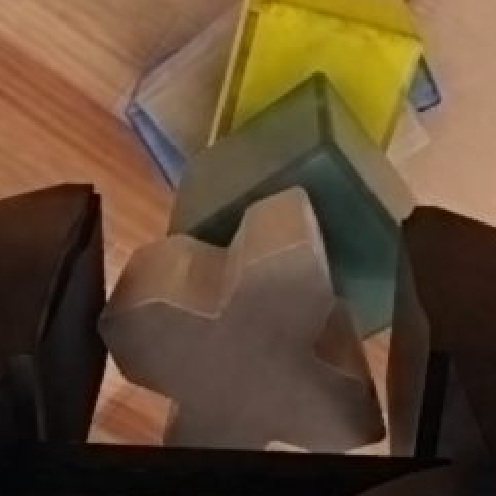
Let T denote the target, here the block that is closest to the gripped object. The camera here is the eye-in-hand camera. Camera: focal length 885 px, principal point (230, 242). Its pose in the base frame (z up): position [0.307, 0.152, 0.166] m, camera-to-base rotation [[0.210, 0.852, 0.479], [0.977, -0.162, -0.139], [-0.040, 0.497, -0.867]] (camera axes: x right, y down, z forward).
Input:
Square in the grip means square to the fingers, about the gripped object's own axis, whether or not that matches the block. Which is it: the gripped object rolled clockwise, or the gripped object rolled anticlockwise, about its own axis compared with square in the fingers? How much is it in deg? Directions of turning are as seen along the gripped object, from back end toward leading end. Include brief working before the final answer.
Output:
Across its leading end, its midline runs from (165, 331) to (336, 267)
Square in the fingers, that would run from (157, 296) to (342, 303)
So it's rolled about 24° anticlockwise
Answer: 24 degrees anticlockwise

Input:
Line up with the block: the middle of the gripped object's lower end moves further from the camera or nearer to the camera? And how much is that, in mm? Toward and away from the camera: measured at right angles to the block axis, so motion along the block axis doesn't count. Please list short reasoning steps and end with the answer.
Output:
Leading end at (249, 299), block at (305, 276)
Gap along the axis ≈ 6.2 mm
Pushed straight on, it lands at (250, 275)
Its miss has a component of 2.2 px nearer to the camera
Scale that way ≈ 6.08 px/mm
Offset = 2.2 / 6.08 = 0.4 mm
Answer: 0.4 mm further

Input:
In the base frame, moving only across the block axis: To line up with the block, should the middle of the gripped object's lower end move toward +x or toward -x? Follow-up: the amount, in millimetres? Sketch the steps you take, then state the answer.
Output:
Move to the right ≈ 7.6 mm, along [0.17, 0.98, 0.00]
Move further from the camera ≈ 0.4 mm, along [0.98, -0.17, 0.00]
x: 7.6 × 0.17 + 0.4 × 0.98 = 1.7 mm
Answer: 1.7 mm +x

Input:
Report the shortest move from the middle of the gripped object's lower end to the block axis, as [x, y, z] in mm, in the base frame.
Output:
[1.7, 7.4, 0.0]

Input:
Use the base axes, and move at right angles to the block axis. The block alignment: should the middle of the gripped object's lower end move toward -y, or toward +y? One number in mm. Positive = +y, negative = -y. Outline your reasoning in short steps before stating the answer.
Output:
Move to the right ≈ 7.6 mm, along [0.17, 0.98, 0.00]
Move further from the camera ≈ 0.4 mm, along [0.98, -0.17, 0.00]
y: 7.6 × 0.98 + 0.4 × -0.17 = 7.4 mm
Answer: 7.4

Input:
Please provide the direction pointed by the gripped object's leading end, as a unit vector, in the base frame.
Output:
[0.22, -0.05, -0.97]

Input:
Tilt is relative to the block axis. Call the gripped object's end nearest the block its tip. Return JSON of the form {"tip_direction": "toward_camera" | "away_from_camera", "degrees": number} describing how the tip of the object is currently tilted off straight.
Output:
{"tip_direction": "away_from_camera", "degrees": 13}

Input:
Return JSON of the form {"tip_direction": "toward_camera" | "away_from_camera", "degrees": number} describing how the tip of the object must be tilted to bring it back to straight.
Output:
{"tip_direction": "toward_camera", "degrees": 13}

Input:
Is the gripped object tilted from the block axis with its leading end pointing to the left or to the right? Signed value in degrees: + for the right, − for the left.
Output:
0

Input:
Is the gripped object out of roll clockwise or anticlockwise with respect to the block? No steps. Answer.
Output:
Clockwise

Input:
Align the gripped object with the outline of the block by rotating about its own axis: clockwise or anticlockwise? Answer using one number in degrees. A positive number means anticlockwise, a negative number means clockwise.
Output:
15
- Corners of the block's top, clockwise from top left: (157, 256), (330, 140), (450, 296), (283, 391)
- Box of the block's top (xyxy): [157, 140, 450, 391]
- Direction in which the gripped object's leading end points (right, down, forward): [0.04, -0.29, 0.96]
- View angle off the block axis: 32 degrees
